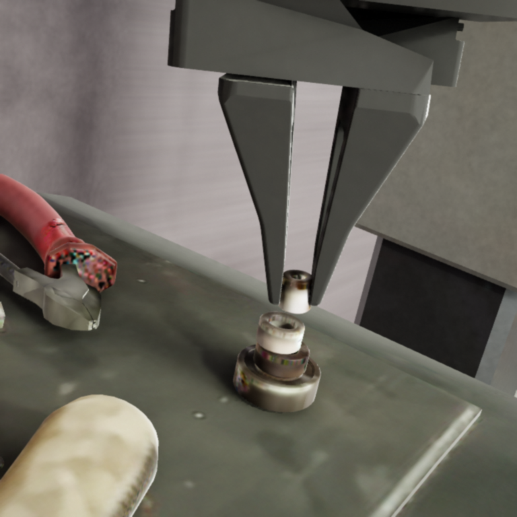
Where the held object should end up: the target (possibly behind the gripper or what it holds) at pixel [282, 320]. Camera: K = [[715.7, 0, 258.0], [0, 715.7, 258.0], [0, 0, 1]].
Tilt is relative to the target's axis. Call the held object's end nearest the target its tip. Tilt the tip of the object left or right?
Left

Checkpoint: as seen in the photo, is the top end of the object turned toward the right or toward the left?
left

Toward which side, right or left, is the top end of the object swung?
left

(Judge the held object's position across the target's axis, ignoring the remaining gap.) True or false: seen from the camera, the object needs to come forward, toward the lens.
False

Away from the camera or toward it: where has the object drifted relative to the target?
Toward it

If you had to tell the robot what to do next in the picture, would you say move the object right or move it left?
I'd say move it left.
